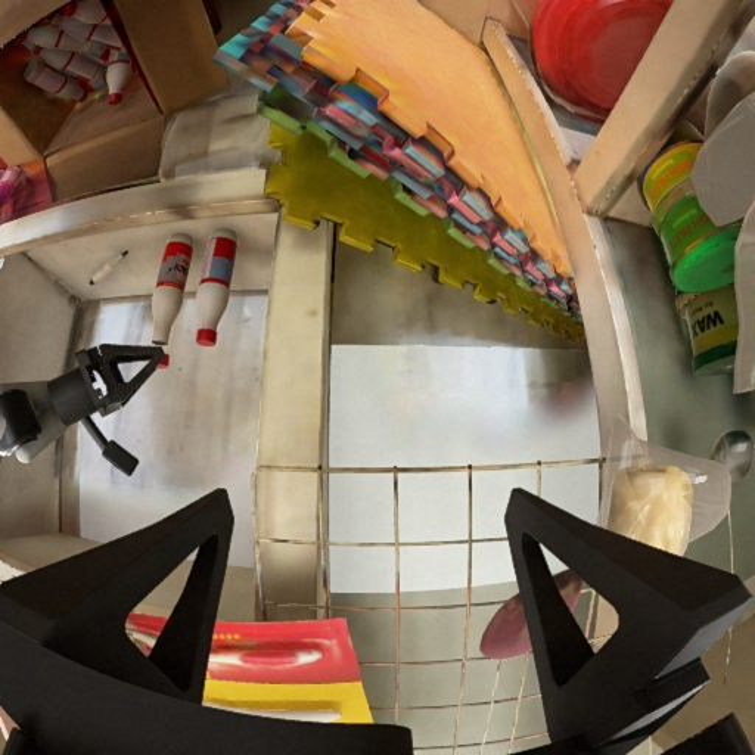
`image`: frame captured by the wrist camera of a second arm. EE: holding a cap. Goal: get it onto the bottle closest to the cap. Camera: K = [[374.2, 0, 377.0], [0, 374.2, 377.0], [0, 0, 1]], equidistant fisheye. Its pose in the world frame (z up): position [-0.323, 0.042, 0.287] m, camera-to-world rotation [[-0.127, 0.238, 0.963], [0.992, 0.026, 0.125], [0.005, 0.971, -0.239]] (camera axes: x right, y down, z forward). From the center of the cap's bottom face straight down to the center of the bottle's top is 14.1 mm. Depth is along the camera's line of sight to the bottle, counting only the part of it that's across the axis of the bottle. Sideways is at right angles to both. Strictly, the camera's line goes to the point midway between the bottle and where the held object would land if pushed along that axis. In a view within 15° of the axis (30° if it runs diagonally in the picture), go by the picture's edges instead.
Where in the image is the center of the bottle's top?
[159, 343]
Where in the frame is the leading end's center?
[159, 355]
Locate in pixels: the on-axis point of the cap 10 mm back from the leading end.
[159, 363]
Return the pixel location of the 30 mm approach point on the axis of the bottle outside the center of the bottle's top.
[156, 367]
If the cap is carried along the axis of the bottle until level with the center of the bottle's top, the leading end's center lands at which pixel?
[161, 344]
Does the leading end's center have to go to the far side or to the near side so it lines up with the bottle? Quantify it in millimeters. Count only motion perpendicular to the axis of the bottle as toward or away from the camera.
Can't tell exactly from this view: probably between 13.0 mm to the near side and 13.0 mm to the far side. I'd look again from closer, or from another side.
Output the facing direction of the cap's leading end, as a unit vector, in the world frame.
[-0.06, -0.09, -0.99]
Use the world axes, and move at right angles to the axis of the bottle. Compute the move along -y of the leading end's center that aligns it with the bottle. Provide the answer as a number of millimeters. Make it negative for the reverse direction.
0.9
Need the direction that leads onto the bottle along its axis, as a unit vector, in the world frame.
[0.00, 0.00, -1.00]
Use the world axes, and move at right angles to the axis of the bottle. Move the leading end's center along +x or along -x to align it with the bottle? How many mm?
Unclear from this view: probably between 14.0 mm -x and 2.0 mm +x. A closer look or another angle would help.
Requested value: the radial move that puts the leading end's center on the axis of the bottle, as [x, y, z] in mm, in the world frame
[-3.2, -0.9, 0.0]
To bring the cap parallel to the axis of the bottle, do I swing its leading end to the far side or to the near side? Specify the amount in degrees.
0°
